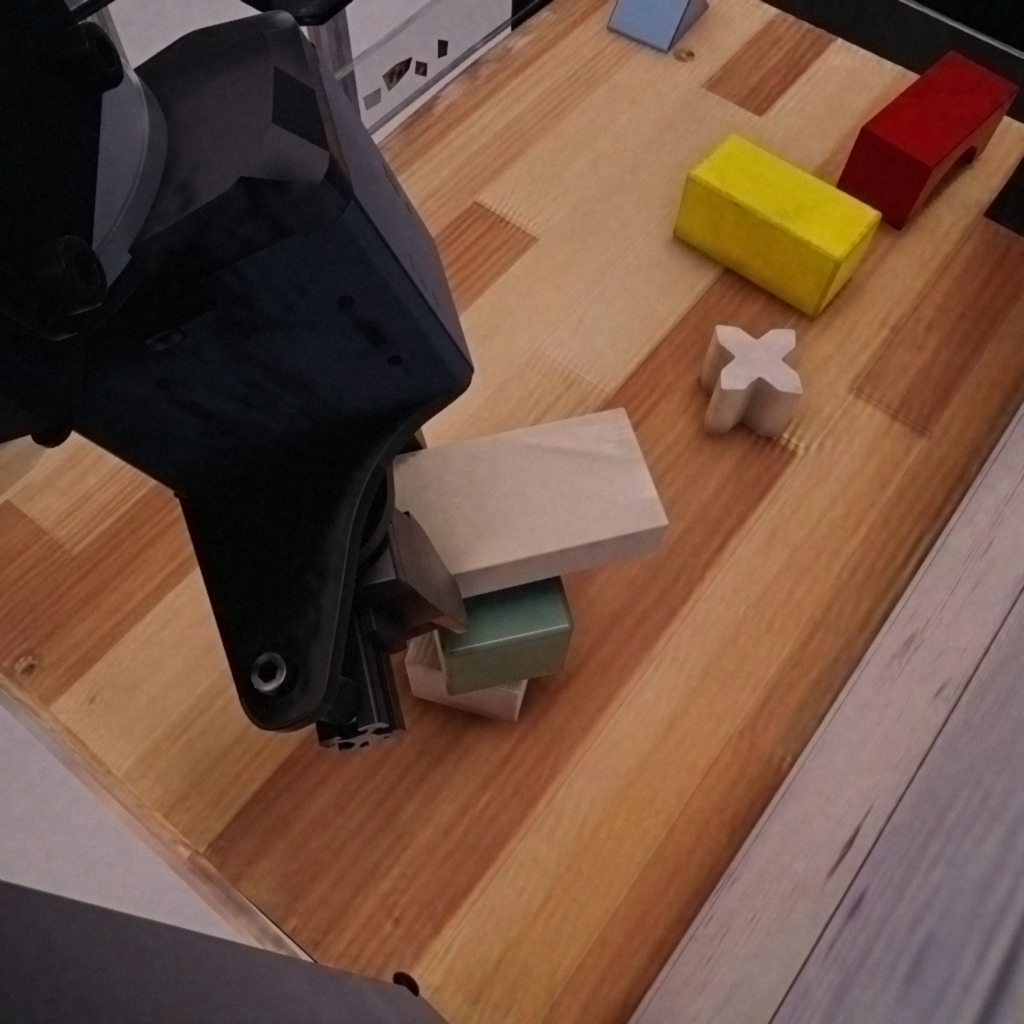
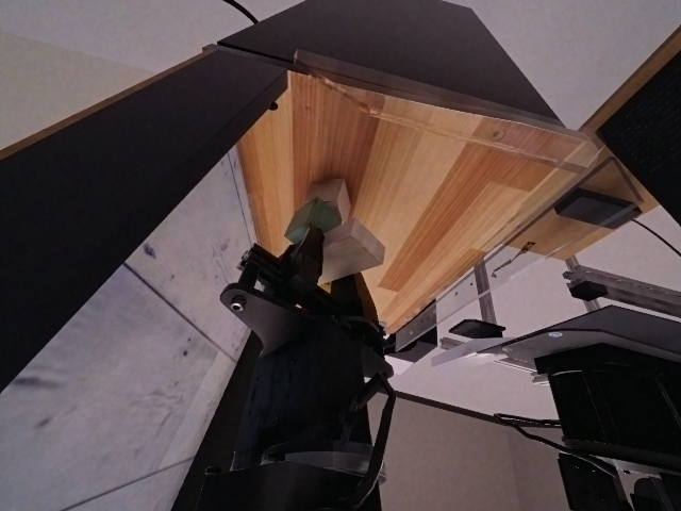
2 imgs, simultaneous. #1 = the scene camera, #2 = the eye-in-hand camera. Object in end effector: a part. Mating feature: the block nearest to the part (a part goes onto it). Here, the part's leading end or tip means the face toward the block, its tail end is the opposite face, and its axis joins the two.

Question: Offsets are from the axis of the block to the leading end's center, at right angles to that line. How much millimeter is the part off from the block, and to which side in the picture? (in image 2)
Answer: 12.5 mm to the right
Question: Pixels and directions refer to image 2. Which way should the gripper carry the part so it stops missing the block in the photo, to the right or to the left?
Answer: It should carry it to the left.
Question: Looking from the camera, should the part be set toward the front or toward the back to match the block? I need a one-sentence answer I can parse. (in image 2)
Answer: It should be set toward the back.
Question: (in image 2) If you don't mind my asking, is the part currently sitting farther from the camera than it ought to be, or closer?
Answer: closer
